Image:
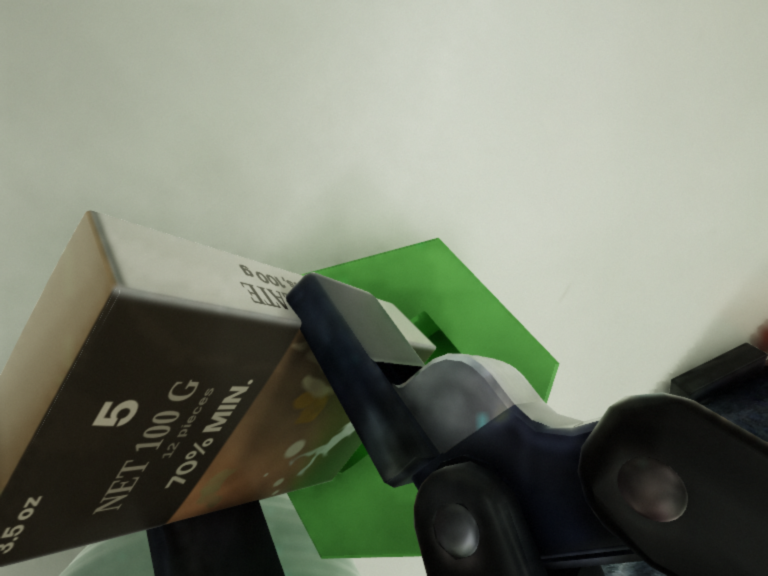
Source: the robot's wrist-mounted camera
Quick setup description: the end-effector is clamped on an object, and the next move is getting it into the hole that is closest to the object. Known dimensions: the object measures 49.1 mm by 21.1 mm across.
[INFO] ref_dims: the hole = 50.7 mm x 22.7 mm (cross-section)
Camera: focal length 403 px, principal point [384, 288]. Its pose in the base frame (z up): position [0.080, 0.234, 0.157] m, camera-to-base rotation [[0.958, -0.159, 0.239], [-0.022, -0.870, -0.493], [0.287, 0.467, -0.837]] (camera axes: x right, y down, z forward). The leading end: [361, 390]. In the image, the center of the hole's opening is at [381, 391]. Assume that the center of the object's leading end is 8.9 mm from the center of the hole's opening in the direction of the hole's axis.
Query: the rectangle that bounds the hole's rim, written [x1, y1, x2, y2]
[301, 307, 472, 477]
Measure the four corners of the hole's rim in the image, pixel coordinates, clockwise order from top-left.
[301, 413], [421, 307], [472, 366], [340, 477]
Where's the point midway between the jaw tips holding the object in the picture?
[250, 368]
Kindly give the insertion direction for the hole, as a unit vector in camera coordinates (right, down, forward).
[0.35, 0.23, 0.91]
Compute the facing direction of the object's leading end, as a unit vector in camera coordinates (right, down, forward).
[0.57, 0.20, 0.79]
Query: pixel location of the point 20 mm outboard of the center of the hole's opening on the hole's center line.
[353, 391]
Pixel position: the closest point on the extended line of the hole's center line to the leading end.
[370, 391]
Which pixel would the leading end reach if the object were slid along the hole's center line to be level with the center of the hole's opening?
[373, 390]
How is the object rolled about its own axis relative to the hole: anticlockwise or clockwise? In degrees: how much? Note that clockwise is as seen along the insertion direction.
8° anticlockwise
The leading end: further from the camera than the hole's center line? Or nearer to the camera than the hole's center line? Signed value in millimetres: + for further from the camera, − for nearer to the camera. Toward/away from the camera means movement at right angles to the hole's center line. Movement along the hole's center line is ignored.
+2.6
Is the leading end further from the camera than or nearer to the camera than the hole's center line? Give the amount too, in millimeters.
2.6 mm further
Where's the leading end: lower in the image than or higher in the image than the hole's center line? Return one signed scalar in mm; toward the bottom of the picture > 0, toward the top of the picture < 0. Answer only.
-0.2
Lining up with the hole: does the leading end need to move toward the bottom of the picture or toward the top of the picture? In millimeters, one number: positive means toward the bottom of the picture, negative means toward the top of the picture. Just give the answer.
+0.2
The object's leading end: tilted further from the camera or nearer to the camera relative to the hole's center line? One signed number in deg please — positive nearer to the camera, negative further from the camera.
+14
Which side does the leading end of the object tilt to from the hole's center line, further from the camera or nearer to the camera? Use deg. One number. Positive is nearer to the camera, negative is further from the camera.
+14
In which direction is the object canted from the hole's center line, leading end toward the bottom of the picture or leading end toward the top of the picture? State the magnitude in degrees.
0°
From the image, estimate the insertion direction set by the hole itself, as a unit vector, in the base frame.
[0.52, -0.66, -0.55]
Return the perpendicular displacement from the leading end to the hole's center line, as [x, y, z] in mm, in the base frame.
[2.1, 0.4, 1.4]
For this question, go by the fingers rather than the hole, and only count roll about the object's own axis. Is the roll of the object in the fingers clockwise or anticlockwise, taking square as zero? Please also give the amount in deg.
8° anticlockwise
